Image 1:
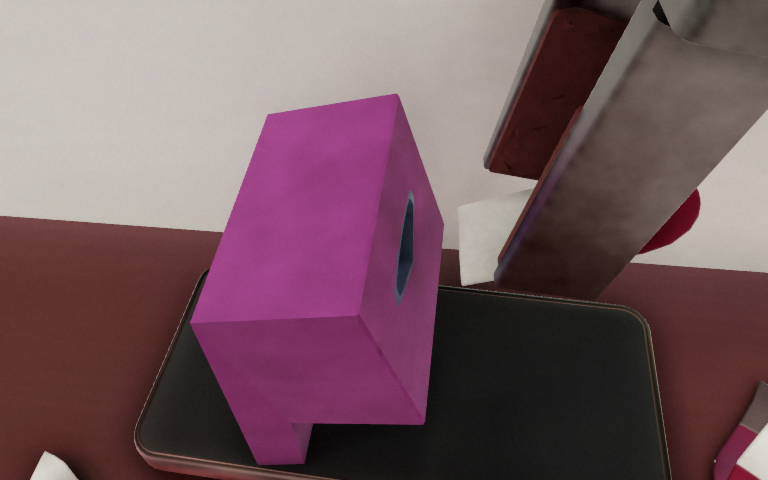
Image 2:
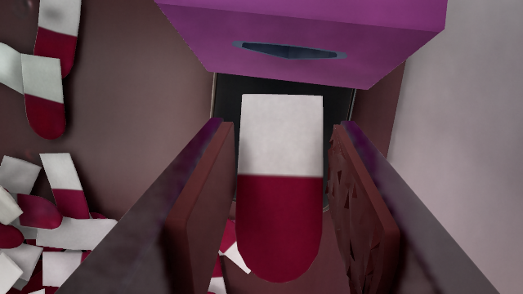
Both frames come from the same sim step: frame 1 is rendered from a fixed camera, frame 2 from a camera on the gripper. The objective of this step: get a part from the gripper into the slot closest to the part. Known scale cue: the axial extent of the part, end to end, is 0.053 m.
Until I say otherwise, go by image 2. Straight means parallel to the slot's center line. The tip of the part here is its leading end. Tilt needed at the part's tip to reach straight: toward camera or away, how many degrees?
Toward, 5°
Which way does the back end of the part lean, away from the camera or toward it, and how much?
Toward the camera, 5 degrees.
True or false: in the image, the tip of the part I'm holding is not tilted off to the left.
False
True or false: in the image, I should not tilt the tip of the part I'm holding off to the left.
True
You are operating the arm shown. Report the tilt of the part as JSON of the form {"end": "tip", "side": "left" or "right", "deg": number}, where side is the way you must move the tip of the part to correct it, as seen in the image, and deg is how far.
{"end": "tip", "side": "right", "deg": 6}
